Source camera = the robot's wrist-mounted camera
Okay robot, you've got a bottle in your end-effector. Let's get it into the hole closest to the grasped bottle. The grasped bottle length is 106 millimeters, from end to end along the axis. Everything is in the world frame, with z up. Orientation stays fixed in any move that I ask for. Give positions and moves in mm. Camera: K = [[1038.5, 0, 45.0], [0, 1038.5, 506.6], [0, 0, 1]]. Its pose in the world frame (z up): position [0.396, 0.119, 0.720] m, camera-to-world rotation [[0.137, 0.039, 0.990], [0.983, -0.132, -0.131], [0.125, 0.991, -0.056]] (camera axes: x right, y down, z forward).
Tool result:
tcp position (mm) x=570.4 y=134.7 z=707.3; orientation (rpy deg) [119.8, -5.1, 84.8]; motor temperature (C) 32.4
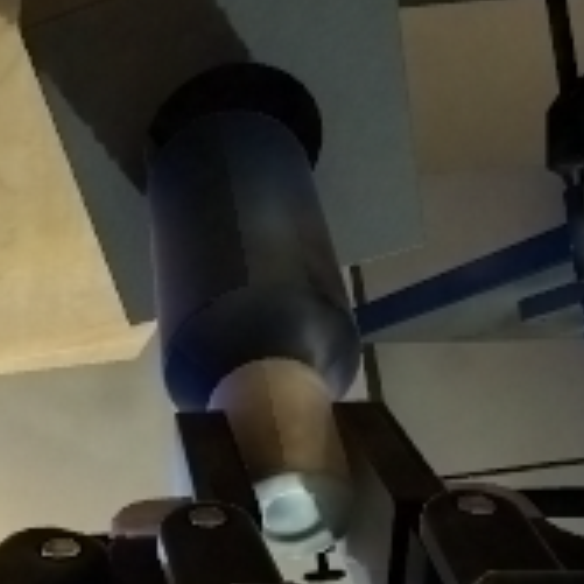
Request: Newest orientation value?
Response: [119.8, -5.1, 84.8]
